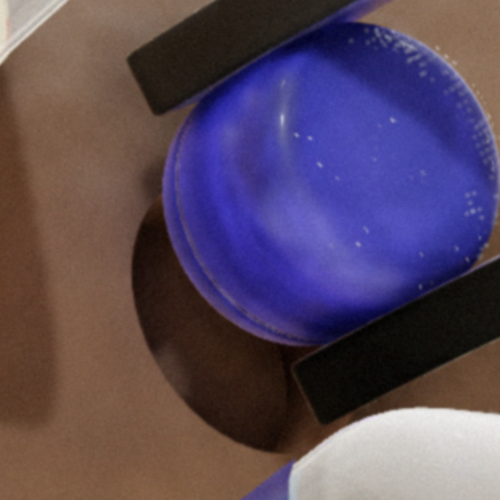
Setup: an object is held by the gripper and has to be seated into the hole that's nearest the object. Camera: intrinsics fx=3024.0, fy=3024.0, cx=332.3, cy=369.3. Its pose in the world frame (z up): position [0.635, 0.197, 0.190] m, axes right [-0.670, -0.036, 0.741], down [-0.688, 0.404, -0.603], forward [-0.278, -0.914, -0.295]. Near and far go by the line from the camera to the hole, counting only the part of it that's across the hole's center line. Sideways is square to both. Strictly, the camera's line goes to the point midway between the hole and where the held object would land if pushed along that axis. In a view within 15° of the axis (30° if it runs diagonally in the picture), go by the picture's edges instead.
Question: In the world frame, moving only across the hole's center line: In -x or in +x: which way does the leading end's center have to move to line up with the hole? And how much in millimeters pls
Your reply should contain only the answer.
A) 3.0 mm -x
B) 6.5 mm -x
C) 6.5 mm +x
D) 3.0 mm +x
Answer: B

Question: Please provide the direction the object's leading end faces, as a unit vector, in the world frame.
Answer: [-0.05, -0.62, -0.79]

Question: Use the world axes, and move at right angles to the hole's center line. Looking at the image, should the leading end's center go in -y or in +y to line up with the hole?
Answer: +y

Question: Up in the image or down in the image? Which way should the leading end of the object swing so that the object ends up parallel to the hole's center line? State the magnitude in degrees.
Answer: 0.6° down

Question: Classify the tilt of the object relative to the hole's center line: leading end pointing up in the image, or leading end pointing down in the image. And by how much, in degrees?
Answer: 0.6° up

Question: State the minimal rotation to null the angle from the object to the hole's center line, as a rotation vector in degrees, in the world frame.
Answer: [10, -3, 1]

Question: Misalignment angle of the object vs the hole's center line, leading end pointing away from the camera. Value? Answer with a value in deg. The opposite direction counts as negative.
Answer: +10.2

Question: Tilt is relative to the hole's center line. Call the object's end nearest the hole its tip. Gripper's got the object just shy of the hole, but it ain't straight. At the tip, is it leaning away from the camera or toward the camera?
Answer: Away
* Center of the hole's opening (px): [252, 313]
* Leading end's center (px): [276, 218]
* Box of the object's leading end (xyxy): [156, 89, 392, 349]
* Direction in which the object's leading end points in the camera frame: [-0.53, 0.26, 0.81]

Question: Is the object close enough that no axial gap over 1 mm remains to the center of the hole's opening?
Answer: No
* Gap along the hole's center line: 8.5 mm
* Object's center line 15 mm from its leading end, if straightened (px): [368, 162]
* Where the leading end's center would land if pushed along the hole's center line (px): [227, 247]
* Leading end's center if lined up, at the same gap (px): [302, 285]
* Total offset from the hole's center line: 7.7 mm
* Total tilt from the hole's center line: 10.3°
